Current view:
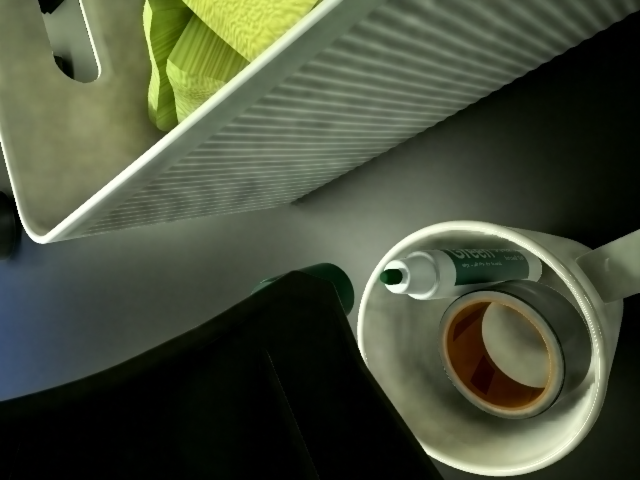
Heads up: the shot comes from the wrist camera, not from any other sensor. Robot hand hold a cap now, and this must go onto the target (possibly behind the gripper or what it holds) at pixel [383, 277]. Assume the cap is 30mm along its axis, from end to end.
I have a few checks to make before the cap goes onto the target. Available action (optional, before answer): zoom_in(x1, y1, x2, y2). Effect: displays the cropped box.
zoom_in(280, 250, 410, 380)
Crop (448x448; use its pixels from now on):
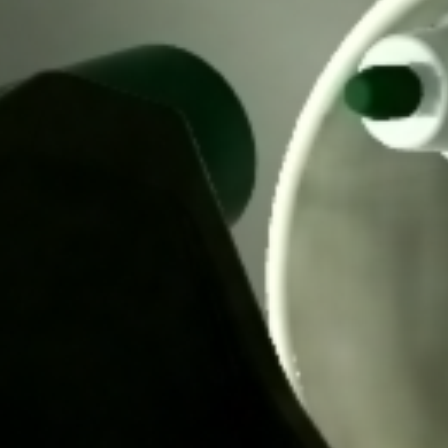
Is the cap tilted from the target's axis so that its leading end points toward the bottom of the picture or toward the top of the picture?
Up
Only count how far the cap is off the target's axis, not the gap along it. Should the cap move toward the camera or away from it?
toward
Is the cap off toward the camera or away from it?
away
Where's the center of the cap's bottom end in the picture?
(172, 143)
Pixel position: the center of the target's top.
(357, 96)
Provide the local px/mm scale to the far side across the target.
9.2
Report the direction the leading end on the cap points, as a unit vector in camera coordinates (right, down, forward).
[0.58, -0.19, 0.79]
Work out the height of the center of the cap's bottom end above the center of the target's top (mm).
25
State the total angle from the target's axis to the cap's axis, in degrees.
7
